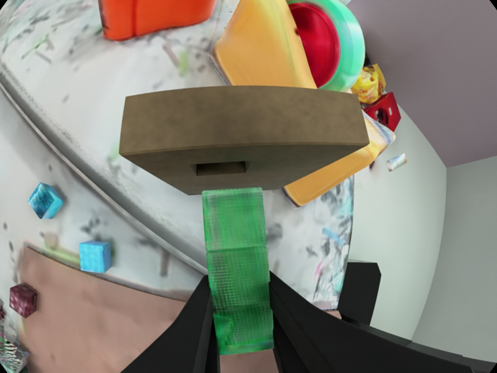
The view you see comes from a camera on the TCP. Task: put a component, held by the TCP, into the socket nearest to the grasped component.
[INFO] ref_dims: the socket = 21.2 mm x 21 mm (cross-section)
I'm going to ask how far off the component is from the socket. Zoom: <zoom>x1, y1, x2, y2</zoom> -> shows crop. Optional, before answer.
<zoom>70, 103, 340, 373</zoom>
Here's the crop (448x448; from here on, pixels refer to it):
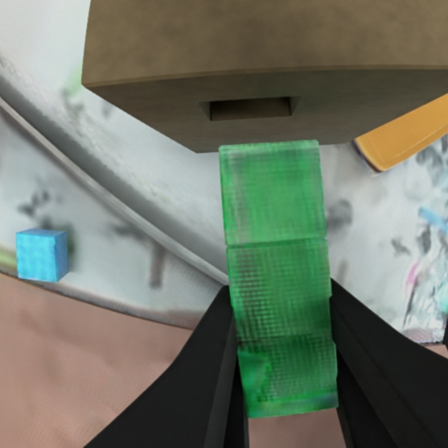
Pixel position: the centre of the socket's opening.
(250, 109)
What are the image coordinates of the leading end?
(266, 149)
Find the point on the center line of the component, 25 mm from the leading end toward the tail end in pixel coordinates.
(275, 260)
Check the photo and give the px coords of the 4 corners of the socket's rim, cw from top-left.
(197, 102), (301, 95), (291, 116), (210, 121)
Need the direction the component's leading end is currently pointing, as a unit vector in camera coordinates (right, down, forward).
[-0.08, -0.98, 0.18]
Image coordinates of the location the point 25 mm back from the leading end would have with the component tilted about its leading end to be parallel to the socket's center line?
(275, 259)
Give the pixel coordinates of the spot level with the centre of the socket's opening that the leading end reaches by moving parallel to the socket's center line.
(263, 109)
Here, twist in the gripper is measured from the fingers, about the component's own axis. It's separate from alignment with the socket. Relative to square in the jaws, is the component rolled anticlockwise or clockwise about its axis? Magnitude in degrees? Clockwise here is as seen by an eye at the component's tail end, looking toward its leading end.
1° clockwise
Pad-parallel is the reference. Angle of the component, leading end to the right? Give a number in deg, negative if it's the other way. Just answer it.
0
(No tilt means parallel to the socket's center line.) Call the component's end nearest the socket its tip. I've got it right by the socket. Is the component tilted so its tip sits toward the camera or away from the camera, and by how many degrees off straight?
Tip away from the camera, 3°
